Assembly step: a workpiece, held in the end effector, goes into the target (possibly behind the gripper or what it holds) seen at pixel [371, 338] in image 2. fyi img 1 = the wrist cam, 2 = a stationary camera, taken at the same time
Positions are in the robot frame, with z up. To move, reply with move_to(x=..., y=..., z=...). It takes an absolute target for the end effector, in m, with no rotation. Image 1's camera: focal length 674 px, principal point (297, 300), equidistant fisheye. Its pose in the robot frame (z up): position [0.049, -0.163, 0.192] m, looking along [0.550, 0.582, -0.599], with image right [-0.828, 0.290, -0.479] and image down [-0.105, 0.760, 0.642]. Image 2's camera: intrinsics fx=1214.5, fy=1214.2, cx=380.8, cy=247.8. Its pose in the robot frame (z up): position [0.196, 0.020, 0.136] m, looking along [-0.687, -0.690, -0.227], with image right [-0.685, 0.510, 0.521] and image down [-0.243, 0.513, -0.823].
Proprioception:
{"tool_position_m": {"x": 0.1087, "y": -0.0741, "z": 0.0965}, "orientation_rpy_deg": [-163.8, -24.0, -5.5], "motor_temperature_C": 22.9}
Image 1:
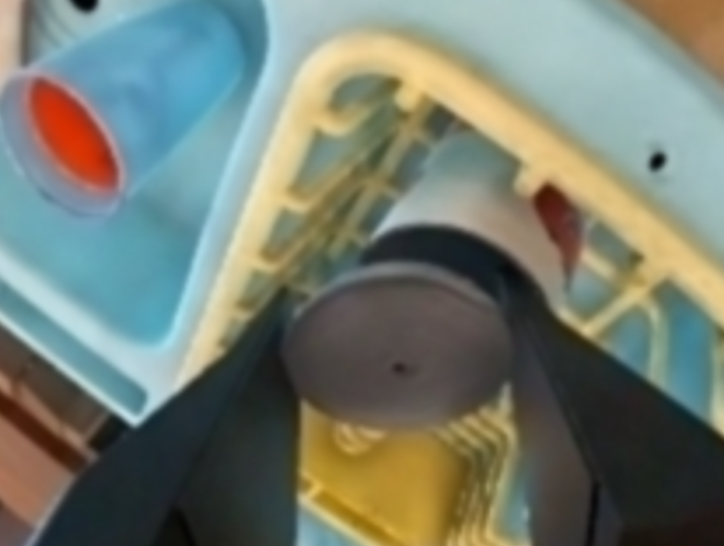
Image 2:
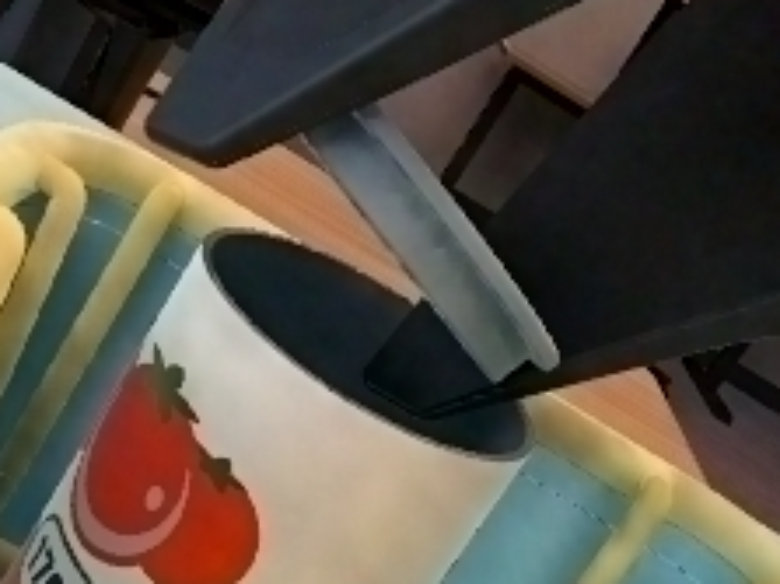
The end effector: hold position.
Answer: move_to(x=0.1087, y=-0.0741, z=0.0965)
